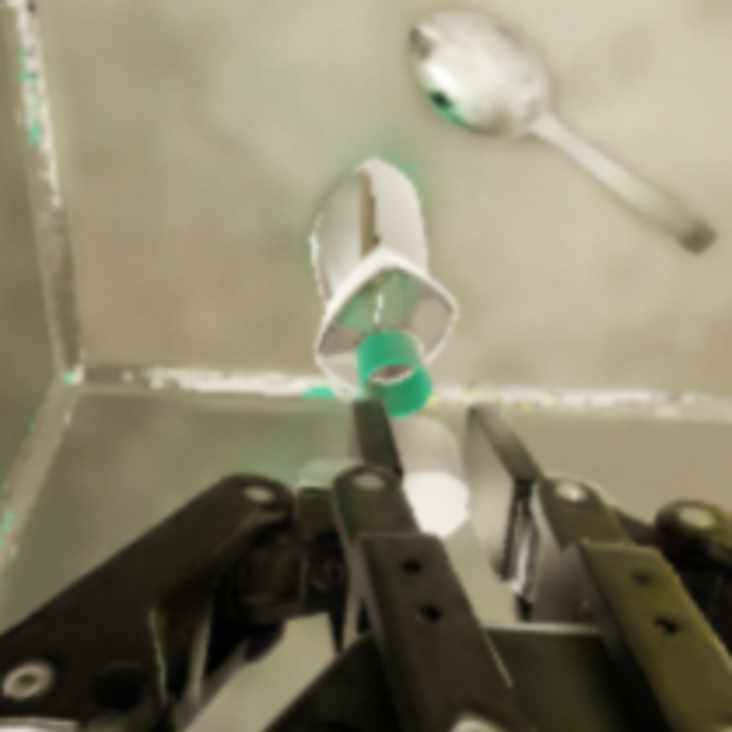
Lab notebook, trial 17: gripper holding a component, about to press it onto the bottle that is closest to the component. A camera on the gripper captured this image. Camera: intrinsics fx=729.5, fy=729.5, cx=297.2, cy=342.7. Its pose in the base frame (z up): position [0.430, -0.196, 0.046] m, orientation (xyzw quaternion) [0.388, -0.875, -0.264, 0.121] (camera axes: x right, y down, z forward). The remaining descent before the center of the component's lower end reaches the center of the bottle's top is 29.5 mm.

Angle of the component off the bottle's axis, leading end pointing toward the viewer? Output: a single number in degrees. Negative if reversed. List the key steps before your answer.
Leading end at (408, 453)
10 mm back along its center line: (415, 483)
If it were straight, that would be at (413, 483)
The difference has a component of 0.3 px away from the viewer
At about 3.1 px/mm, that's 0.3 / 3.1 = 0.1 mm
Its tail end leans asin(0.1 / 10) = 1° that way, so its leading end points toward the viewer
So: +1
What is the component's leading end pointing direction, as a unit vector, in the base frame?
[0.02, 0.02, -1.00]
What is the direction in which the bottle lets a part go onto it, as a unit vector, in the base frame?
[0.00, 0.00, -1.00]
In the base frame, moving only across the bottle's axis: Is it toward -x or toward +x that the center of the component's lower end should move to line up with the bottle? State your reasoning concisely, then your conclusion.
Move to the right ≈ -0.1 mm, along [-0.49, -0.87, 0.00]
Move away from the viewer ≈ 3.2 mm, along [-0.87, 0.49, 0.00]
x: -0.1 × -0.49 + 3.2 × -0.87 = -2.7 mm
So: -x
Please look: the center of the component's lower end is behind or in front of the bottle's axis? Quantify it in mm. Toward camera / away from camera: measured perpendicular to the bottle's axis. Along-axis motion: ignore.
in front, 3.2 mm
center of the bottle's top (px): (395, 390)
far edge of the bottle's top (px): (400, 417)
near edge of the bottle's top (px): (389, 361)
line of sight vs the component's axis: 44°
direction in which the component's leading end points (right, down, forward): [-0.03, -0.56, 0.83]
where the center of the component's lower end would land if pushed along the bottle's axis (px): (394, 381)
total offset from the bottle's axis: 3.2 mm
